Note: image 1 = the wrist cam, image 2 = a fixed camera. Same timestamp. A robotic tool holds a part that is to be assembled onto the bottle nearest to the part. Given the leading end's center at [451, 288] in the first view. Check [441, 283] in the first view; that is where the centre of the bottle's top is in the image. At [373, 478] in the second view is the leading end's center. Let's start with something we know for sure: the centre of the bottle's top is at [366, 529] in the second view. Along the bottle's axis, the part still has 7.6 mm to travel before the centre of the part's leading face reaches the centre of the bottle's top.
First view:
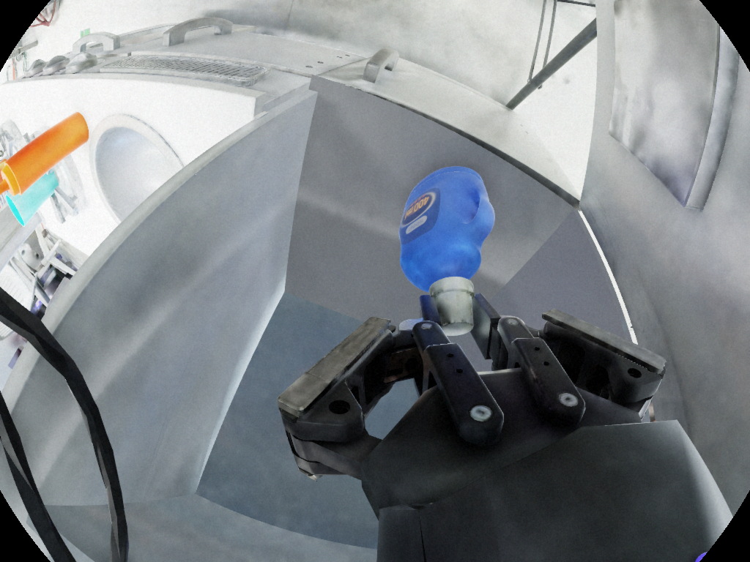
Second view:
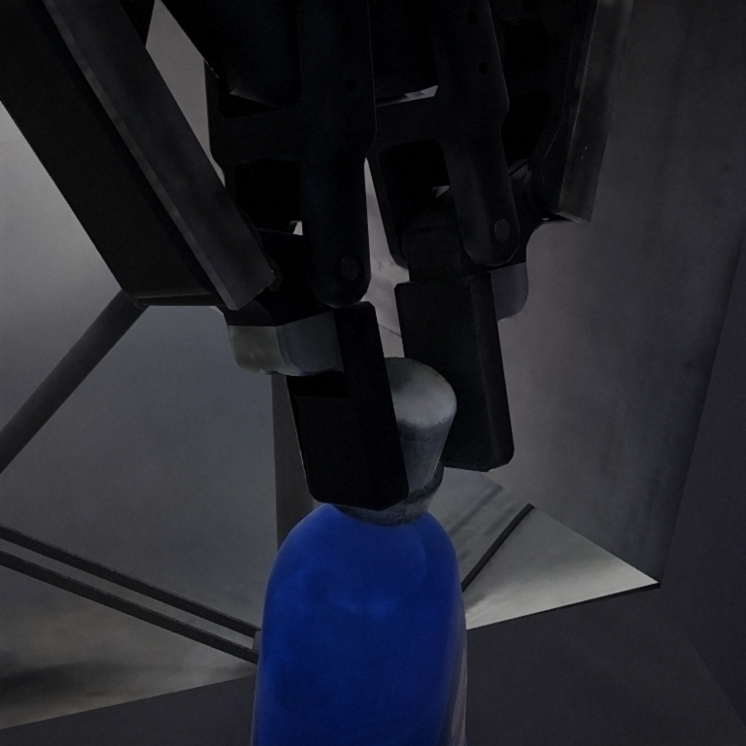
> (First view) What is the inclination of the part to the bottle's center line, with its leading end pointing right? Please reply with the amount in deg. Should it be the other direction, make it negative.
-8
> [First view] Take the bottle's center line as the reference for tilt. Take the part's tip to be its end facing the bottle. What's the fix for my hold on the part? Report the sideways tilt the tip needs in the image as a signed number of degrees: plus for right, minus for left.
8°
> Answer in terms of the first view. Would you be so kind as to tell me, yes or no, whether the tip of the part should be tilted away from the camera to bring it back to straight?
Yes
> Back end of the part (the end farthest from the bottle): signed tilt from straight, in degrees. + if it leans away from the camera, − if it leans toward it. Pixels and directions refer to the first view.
12°
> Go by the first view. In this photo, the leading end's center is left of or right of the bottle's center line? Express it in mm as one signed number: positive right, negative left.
+6
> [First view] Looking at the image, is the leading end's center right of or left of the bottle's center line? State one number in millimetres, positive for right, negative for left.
+6
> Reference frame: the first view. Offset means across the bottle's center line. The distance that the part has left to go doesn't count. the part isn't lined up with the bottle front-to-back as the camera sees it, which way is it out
forward, toward the camera
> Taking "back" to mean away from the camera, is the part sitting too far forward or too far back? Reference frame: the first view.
too far forward
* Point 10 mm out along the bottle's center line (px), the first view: [440, 295]
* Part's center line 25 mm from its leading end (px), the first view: [455, 329]
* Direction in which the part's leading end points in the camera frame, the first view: [0.03, -0.85, 0.53]
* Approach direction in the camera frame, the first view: [0.20, -0.72, 0.66]
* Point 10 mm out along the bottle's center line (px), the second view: [367, 493]
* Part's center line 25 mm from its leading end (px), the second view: [409, 389]
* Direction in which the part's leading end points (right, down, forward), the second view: [-0.27, 0.72, 0.64]
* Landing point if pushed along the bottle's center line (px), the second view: [372, 505]
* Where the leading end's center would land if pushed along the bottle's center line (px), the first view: [451, 278]
